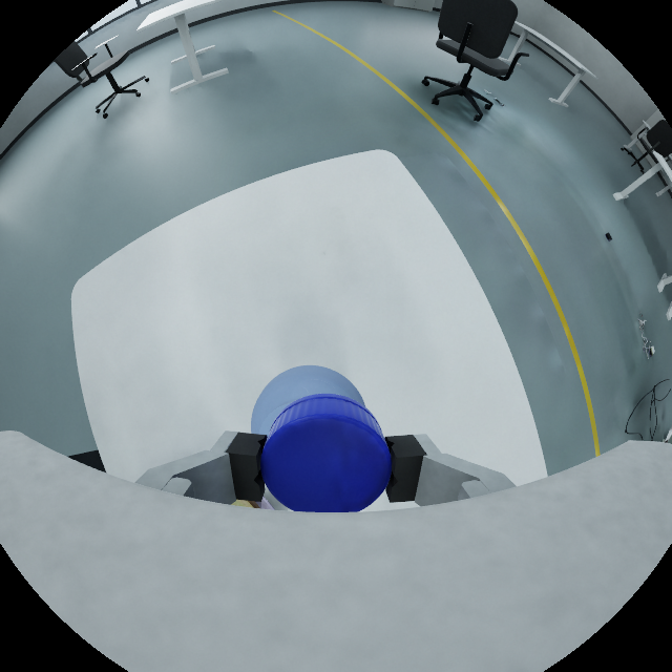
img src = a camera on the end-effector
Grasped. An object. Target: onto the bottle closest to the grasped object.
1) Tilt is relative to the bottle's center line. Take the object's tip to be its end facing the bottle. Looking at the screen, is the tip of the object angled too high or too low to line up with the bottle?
Too high

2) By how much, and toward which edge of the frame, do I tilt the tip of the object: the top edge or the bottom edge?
16° toward the bottom edge

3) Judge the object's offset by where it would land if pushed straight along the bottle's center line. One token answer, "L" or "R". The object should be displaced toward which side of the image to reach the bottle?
L

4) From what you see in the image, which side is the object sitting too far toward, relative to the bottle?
The right

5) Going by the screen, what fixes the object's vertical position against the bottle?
Bring it lower

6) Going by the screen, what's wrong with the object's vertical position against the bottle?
It's high
